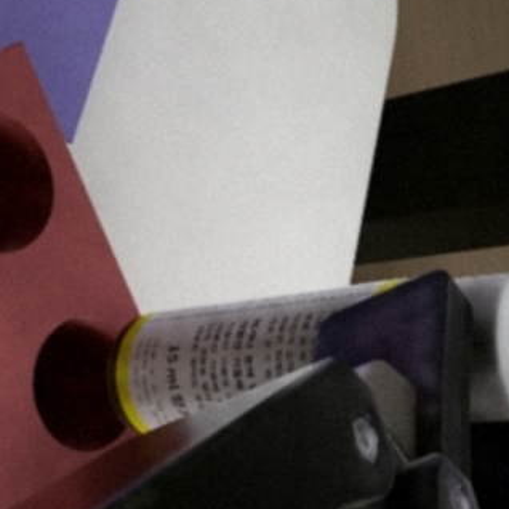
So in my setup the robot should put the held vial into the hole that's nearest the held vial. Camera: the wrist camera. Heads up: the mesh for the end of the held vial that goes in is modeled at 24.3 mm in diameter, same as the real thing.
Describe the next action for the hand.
Move the held vial 5 mm nearer to the camera. Then slide it straight in.
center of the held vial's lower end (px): [151, 377]
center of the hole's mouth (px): [88, 383]
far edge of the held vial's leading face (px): [195, 374]
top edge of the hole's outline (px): [84, 315]
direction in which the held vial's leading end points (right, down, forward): [-0.79, 0.08, 0.60]
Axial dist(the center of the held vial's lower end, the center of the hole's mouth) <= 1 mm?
no
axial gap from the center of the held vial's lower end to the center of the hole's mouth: 12 mm
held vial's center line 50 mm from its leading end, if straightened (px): [371, 362]
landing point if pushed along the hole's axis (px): [108, 379]
